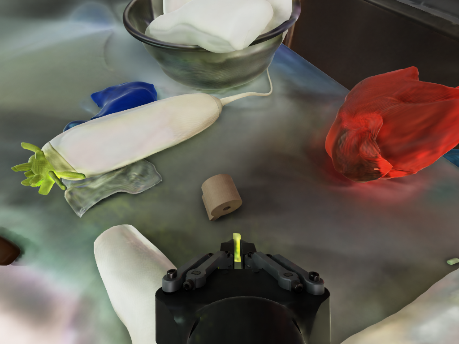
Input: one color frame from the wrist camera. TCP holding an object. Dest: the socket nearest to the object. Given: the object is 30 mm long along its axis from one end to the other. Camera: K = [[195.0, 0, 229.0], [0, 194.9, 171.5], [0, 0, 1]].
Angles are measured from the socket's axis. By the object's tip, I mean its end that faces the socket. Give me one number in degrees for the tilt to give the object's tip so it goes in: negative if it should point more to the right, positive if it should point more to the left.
+22°
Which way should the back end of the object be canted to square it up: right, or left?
It should be canted right.
